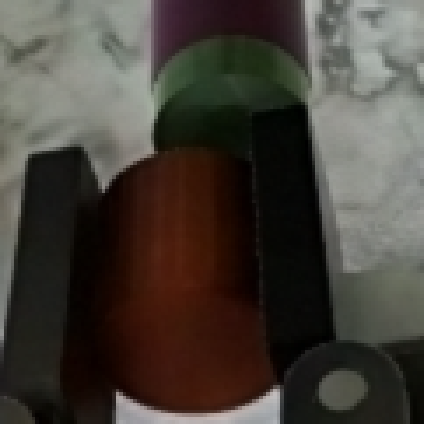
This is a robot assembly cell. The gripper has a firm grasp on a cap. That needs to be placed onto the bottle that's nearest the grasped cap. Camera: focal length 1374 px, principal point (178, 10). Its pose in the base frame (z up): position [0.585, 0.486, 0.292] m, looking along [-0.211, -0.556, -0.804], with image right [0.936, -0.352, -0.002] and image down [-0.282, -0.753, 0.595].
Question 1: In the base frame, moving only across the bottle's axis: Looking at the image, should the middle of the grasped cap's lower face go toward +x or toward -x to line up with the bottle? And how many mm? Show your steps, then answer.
Move to the right ≈ 5.4 mm, along [0.95, -0.32, 0.00]
Move further from the camera ≈ -7.7 mm, along [-0.32, -0.95, 0.00]
x: 5.4 × 0.95 + -7.7 × -0.32 = 7.6 mm
Final answer: +x, 7.6 mm

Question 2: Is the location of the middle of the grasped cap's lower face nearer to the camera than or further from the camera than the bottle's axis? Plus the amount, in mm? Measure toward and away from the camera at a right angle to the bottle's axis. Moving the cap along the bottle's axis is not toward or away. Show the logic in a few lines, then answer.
Leading end at (192, 216), bottle at (233, 137)
Gap along the axis ≈ 6.0 mm
Pushed straight on, it lands at (192, 183)
Its miss has a component of 44.8 px further from the camera
Scale that way ≈ 5.78 px/mm
Offset = 44.8 / 5.78 = 7.8 mm
Final answer: Further, 7.8 mm

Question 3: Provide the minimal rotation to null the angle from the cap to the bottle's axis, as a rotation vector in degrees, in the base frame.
[-1, 0, 0]

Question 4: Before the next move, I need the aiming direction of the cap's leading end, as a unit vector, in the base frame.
[0.00, 0.01, -1.00]

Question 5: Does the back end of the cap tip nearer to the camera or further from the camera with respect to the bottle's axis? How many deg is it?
Further, 1 deg

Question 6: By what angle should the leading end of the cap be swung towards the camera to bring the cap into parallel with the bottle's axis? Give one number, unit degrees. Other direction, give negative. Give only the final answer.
-1

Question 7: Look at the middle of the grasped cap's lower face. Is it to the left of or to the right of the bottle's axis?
Left

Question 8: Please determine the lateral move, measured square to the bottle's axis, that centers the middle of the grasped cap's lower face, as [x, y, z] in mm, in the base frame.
[7.6, 5.6, 0.0]
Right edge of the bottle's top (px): (315, 135)
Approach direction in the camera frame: [0.00, -0.59, 0.80]
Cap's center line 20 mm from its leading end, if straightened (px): (193, 341)
